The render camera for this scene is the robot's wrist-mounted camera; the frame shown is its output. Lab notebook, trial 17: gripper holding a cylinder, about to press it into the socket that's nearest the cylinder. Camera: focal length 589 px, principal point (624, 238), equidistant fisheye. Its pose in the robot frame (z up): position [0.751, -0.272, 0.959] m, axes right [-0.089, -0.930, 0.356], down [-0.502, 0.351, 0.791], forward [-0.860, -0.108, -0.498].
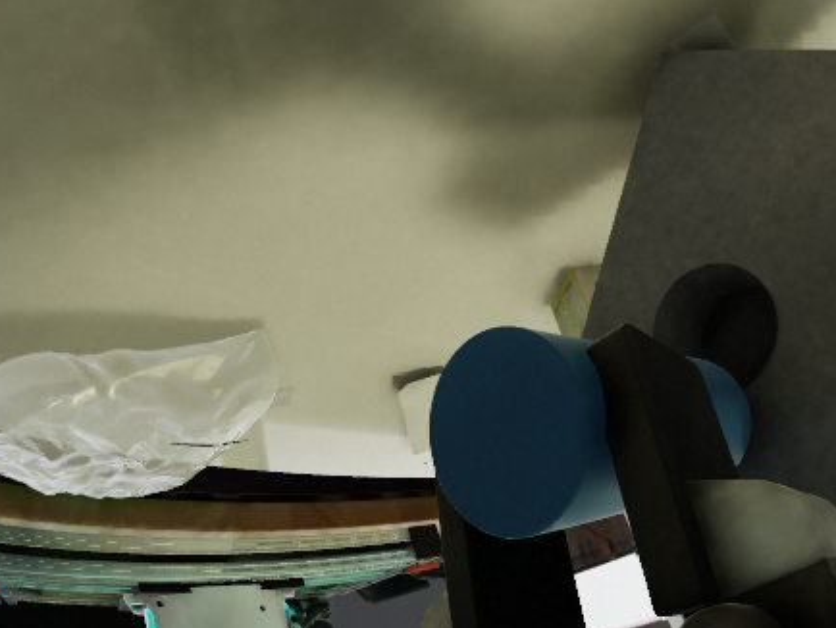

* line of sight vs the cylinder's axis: 25.0°
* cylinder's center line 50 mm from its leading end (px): (540, 432)
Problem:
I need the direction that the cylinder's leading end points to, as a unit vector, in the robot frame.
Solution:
[-0.87, -0.48, -0.03]
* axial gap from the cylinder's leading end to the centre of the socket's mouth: 2.2 mm
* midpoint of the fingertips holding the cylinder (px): (563, 403)
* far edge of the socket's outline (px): (653, 322)
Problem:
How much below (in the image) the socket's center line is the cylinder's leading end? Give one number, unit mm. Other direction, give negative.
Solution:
21.3
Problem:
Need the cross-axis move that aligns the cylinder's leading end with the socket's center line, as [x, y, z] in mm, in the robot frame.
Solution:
[6.5, -11.7, -16.5]
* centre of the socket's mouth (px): (712, 329)
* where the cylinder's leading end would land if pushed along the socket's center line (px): (692, 424)
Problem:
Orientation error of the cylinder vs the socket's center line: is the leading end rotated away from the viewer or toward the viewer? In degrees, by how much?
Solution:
away, 1.3°
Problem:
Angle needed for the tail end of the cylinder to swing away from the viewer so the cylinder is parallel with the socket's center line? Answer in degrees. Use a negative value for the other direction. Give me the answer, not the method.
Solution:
1.3
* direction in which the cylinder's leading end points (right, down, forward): [0.52, 0.24, 0.82]
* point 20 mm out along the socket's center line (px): (670, 315)
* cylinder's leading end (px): (688, 424)
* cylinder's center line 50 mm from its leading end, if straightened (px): (535, 421)
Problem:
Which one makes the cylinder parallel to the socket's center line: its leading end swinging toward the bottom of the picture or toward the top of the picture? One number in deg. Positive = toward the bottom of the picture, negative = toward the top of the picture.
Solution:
1.4
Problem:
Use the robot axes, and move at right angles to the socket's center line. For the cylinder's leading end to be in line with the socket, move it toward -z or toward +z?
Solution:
-z
